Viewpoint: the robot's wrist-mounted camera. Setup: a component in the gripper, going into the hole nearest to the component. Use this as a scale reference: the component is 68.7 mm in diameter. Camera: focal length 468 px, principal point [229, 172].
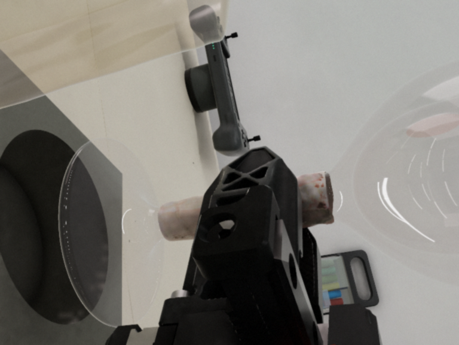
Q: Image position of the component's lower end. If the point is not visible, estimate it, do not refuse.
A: [118, 229]

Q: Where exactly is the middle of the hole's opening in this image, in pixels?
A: [61, 224]

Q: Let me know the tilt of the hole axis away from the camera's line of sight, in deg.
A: 59°

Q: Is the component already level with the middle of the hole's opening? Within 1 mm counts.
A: no

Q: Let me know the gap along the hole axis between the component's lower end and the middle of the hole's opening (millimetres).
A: 21.2 mm

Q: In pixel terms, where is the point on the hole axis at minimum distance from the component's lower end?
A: [112, 211]

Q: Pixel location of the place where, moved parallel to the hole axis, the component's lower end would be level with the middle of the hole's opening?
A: [66, 242]

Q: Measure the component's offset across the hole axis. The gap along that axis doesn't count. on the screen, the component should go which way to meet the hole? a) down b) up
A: b

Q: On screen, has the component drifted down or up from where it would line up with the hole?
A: Down

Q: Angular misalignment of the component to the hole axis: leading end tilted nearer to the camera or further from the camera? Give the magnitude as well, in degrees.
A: further, 6°

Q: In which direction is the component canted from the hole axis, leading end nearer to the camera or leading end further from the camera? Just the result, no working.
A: further

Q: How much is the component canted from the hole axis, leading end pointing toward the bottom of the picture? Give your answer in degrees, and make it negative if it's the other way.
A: -4

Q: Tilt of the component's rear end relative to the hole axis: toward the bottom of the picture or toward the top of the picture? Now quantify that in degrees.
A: down, 4°
